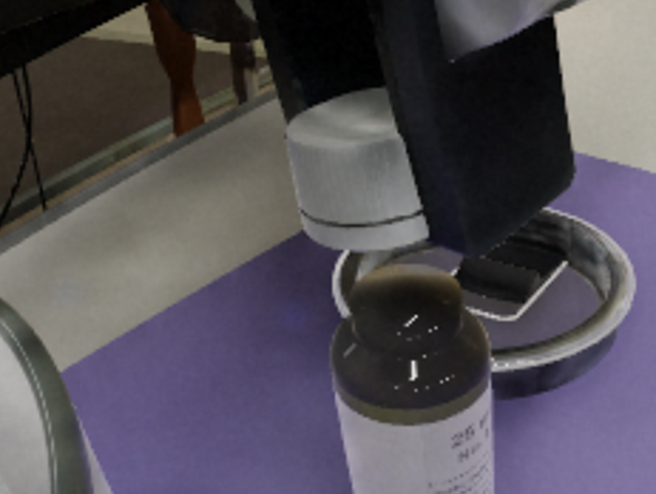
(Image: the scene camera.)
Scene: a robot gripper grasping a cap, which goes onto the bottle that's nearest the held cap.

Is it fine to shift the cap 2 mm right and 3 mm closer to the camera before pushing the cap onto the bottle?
Not yet. That move goes the wrong way. Swing the cap's top 6.5 degrees right and 2.3 degrees closer to the camera, pivoting on its bottom. Move the cap 2 mm right and 3 mm farther from the camera. Then push it straight on.
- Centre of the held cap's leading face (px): (386, 210)
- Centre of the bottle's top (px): (405, 293)
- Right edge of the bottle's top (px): (462, 289)
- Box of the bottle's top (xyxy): [350, 263, 461, 327]
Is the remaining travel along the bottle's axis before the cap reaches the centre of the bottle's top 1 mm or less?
No
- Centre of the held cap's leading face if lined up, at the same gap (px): (399, 200)
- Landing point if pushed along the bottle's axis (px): (393, 304)
